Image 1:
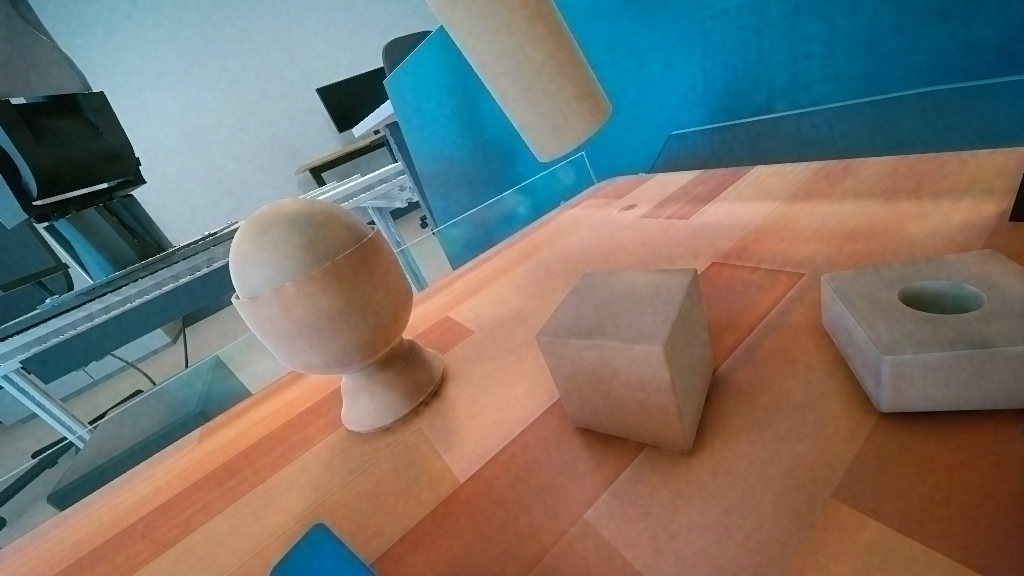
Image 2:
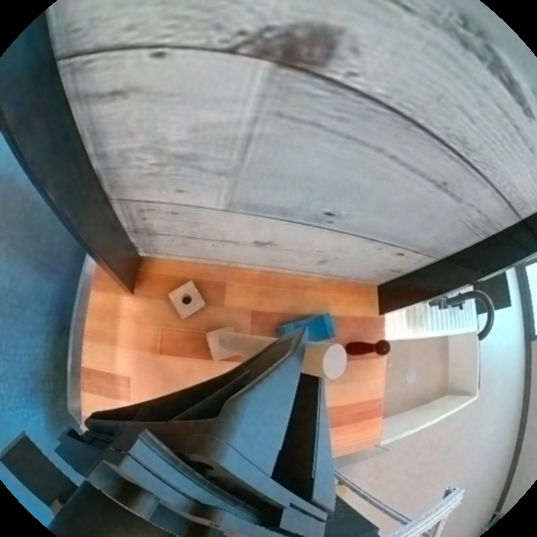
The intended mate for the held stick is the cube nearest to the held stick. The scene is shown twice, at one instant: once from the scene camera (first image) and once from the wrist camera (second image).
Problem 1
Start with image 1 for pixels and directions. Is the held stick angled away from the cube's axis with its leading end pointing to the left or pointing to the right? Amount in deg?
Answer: Right, 15°

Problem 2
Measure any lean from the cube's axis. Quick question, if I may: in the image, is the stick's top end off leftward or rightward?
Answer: It is off 15° leftward.

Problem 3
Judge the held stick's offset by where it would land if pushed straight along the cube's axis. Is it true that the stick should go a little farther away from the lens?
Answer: Yes

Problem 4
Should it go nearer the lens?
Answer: No
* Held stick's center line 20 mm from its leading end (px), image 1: (507, 27)
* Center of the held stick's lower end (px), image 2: (227, 340)
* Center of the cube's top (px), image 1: (614, 301)
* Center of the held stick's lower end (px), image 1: (574, 134)
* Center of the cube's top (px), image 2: (223, 343)

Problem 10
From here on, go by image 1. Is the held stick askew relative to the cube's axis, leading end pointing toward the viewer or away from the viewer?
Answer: Away

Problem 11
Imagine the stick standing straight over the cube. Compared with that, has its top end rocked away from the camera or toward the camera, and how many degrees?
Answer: Toward the camera, 9 degrees.
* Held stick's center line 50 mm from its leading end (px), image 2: (258, 346)
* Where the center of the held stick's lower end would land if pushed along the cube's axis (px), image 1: (623, 304)
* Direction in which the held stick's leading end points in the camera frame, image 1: [0.60, 0.65, 0.47]
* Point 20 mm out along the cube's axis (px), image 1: (590, 221)
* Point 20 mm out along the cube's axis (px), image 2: (225, 343)
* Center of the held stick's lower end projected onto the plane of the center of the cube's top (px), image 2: (223, 341)
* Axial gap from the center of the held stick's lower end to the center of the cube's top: 37.5 mm

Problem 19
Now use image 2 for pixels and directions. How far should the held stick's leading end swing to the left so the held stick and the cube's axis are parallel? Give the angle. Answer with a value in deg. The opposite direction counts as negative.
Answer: -17

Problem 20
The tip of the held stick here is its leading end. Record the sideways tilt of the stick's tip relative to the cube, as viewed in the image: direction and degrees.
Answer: Left, 17°
